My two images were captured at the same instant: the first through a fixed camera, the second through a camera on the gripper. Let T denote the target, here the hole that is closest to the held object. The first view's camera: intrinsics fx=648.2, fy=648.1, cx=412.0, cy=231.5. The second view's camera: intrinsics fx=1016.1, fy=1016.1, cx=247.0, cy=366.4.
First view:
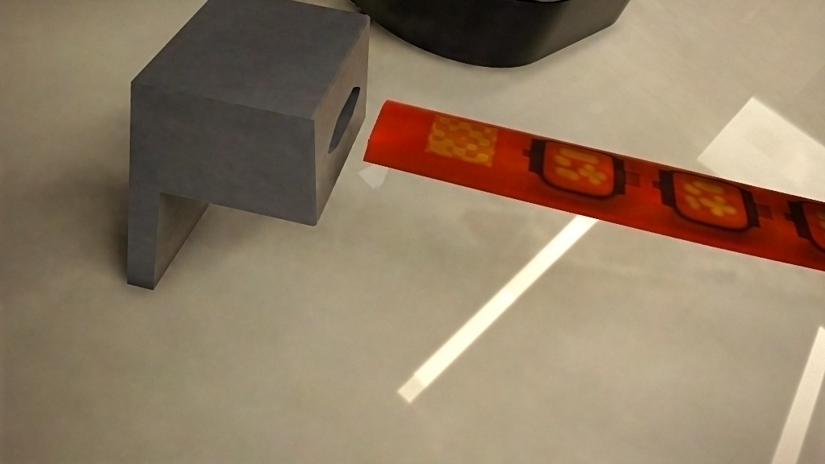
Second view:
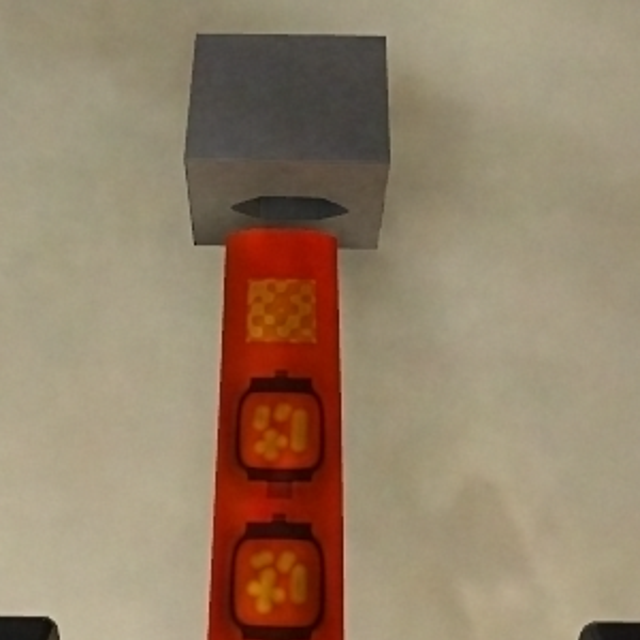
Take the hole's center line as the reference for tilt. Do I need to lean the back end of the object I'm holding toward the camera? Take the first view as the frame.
Yes.

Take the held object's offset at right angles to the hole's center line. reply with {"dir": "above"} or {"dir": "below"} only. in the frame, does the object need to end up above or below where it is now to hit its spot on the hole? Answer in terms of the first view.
{"dir": "above"}

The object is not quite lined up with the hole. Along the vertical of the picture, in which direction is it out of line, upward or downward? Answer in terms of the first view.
Downward

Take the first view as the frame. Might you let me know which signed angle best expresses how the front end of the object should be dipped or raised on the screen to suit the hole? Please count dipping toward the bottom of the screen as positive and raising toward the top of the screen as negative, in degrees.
+2°

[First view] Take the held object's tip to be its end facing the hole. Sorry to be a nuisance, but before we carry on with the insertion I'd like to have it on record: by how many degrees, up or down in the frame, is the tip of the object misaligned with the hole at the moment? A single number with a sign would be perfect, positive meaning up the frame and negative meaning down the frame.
+2°

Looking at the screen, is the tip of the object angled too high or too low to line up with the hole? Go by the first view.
Too high

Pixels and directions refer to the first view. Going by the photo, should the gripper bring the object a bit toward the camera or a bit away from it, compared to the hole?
A bit away from the camera, 1.4 mm.

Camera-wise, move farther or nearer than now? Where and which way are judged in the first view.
Farther

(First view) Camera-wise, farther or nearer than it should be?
Nearer
